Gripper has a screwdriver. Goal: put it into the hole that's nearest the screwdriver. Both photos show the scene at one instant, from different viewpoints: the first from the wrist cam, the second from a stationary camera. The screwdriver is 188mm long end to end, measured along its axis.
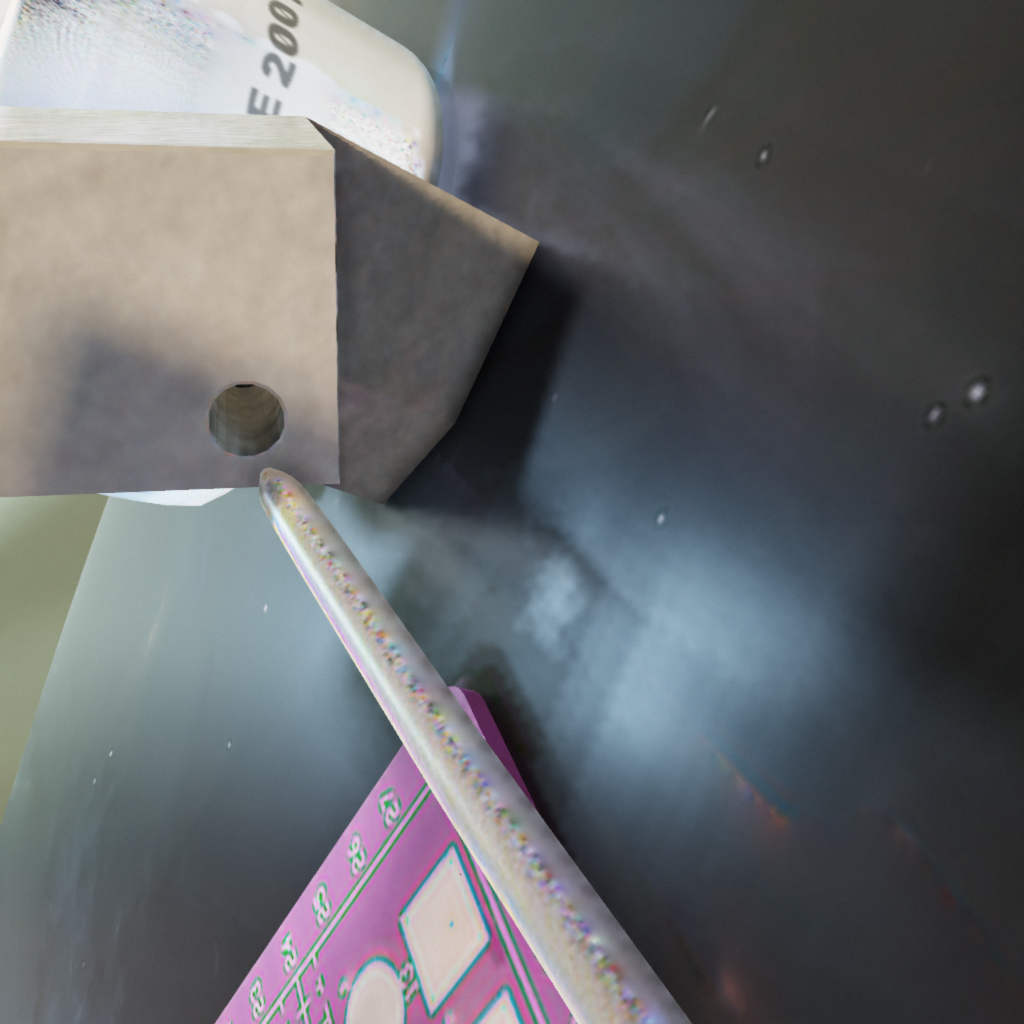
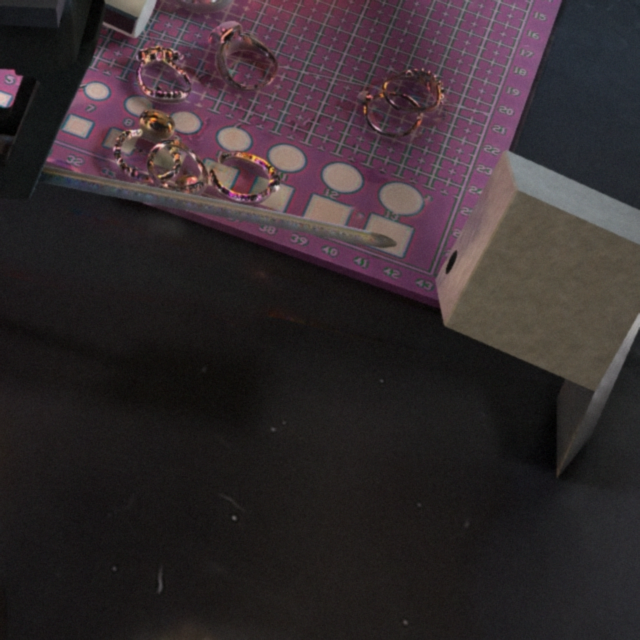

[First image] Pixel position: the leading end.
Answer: [266, 472]
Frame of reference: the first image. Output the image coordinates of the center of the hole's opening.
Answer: [246, 420]
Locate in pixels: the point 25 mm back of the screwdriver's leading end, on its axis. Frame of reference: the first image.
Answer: [375, 646]
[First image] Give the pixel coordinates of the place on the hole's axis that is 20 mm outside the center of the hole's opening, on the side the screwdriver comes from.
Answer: [249, 495]
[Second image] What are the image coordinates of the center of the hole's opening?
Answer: [451, 262]
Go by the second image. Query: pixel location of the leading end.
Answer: [396, 244]
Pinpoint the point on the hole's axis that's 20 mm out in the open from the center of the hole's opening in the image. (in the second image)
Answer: [386, 233]
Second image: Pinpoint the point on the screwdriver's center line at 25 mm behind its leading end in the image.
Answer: [308, 225]
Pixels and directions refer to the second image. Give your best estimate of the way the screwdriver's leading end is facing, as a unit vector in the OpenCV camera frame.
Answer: [0.97, 0.22, -0.07]
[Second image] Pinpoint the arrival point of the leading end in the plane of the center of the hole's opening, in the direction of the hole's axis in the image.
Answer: [449, 267]
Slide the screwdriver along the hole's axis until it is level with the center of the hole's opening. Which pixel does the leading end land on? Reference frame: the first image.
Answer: [261, 414]
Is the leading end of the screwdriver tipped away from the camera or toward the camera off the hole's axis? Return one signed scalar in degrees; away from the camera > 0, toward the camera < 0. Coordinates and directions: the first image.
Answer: -11
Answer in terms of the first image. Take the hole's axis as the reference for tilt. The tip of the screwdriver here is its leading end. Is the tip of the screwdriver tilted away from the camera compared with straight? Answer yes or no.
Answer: no
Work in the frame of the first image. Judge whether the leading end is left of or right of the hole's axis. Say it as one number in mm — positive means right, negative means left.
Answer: 1.5
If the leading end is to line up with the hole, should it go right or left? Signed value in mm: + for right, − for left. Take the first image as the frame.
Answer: -1.5
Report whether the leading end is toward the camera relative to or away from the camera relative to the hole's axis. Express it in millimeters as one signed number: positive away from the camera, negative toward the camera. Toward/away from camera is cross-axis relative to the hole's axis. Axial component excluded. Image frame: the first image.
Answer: -0.5
